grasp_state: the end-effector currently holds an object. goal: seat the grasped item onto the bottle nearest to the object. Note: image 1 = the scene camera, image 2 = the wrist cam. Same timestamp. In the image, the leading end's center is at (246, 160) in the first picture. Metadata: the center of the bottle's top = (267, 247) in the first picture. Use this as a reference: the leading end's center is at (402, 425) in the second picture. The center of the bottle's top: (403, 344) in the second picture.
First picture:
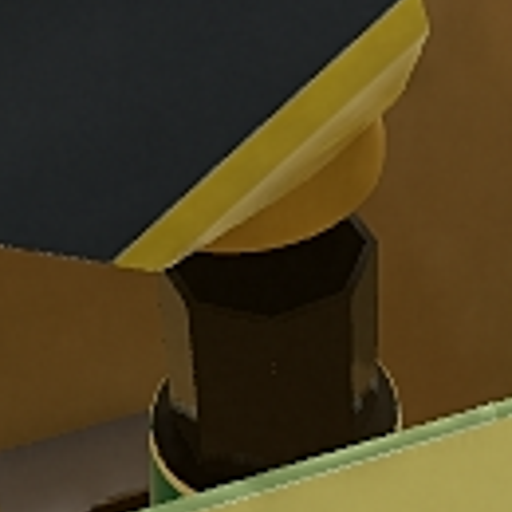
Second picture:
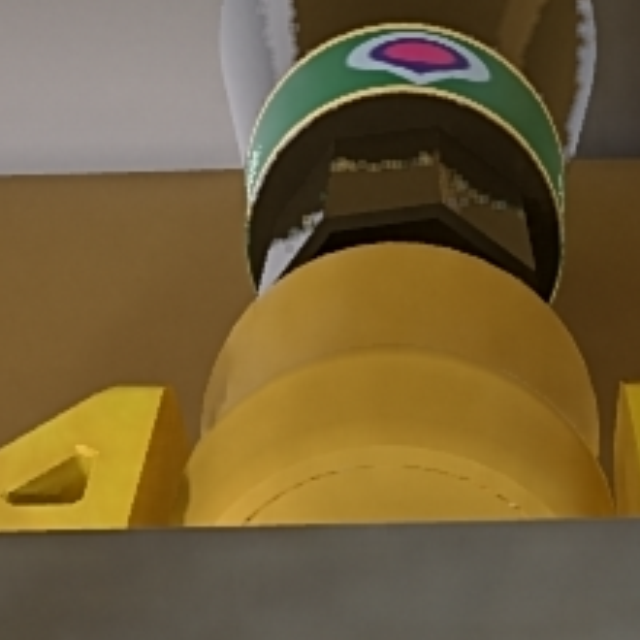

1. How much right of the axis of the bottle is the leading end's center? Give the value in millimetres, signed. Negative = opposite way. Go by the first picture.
-2.0

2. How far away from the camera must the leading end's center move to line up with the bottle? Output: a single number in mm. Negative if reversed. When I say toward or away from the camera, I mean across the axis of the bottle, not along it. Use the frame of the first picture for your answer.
0.5

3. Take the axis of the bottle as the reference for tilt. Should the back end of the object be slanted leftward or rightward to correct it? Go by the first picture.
It should be slanted rightward.

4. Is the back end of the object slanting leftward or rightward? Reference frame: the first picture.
It slants leftward.
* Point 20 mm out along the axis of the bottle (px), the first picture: (261, 123)
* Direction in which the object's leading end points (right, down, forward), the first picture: [0.01, 0.78, 0.62]
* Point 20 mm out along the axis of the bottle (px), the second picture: (402, 425)
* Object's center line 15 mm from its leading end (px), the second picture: (398, 506)
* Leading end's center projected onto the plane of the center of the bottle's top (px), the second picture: (403, 365)
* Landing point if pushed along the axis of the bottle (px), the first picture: (251, 250)
